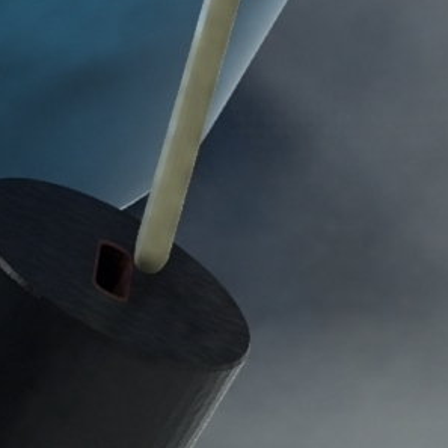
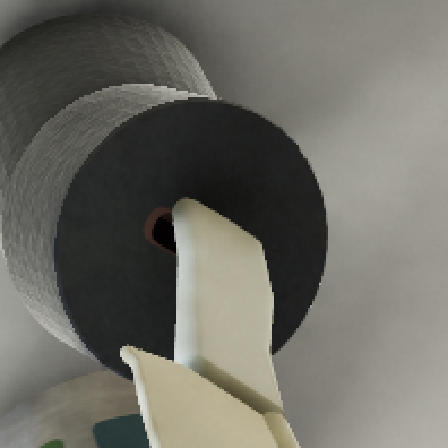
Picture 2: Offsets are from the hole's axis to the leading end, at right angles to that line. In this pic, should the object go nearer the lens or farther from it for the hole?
Nearer

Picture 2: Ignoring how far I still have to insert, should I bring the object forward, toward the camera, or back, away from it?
I should bring it forward.

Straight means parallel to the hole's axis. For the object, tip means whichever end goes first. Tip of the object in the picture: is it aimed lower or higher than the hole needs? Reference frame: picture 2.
higher

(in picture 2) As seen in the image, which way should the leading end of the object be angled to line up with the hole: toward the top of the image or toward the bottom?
bottom

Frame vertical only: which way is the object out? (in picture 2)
Toward the top

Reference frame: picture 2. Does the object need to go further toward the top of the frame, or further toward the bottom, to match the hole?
Further toward the bottom

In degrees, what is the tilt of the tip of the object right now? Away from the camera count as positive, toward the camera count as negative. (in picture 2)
+19°
